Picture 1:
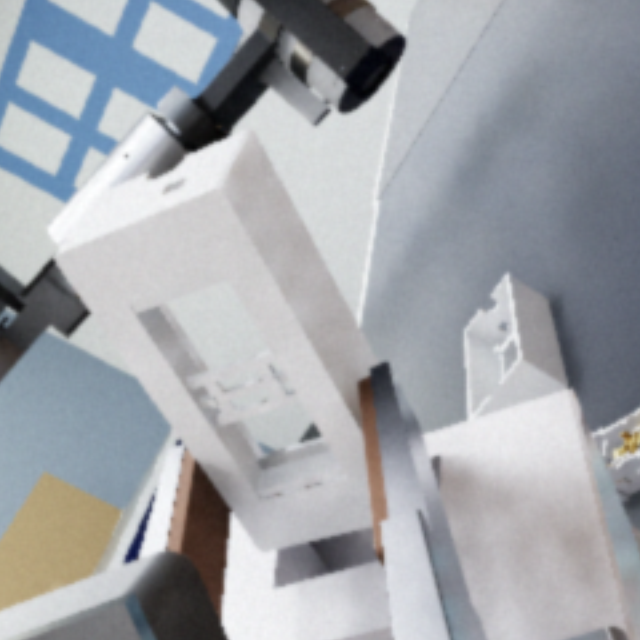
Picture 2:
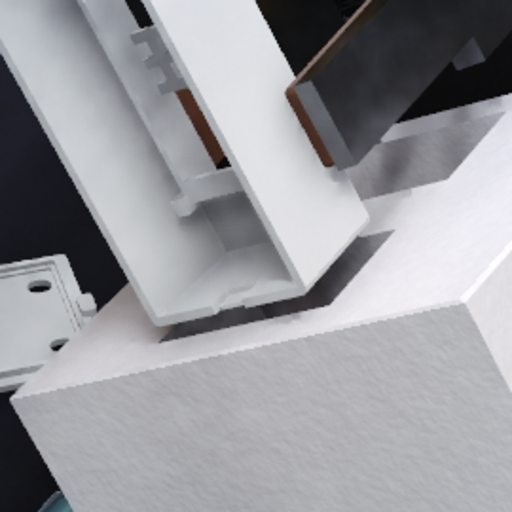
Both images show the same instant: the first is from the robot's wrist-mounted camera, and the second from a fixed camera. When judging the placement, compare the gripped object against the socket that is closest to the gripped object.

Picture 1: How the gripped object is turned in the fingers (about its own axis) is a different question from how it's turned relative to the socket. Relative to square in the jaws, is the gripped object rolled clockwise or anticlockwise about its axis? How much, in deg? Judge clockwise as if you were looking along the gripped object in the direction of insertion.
9° clockwise

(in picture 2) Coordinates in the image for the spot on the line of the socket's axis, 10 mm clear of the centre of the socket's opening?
(252, 235)

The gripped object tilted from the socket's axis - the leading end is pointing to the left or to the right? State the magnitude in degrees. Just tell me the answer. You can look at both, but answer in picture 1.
1° left

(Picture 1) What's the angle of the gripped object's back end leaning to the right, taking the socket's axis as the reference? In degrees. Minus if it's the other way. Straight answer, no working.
1

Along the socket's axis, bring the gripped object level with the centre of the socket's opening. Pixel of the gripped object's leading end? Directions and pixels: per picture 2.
(277, 295)

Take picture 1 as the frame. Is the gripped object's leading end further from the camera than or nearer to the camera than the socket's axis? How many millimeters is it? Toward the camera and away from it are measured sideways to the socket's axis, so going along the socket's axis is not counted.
4.6 mm further

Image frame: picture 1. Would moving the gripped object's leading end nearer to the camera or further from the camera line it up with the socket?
nearer

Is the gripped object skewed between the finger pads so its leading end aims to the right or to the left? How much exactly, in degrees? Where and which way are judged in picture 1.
0°

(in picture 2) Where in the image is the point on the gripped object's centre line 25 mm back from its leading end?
(197, 149)

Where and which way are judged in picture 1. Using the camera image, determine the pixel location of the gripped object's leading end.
(339, 497)

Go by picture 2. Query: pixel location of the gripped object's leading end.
(266, 276)

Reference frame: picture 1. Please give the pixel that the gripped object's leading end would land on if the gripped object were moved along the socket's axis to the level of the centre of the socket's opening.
(347, 510)

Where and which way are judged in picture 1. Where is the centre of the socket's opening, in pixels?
(356, 520)

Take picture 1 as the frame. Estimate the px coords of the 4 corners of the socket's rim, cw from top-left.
(282, 502), (441, 454), (445, 542), (267, 590)

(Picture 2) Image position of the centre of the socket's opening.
(279, 285)

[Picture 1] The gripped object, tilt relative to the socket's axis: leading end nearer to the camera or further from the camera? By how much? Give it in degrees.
1° further

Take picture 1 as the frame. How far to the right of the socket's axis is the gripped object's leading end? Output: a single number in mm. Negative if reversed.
-0.3

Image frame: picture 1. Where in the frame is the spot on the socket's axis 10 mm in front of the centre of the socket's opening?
(335, 488)

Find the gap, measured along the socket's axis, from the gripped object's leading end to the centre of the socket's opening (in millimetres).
3.9

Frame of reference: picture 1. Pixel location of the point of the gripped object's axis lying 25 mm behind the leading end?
(287, 412)
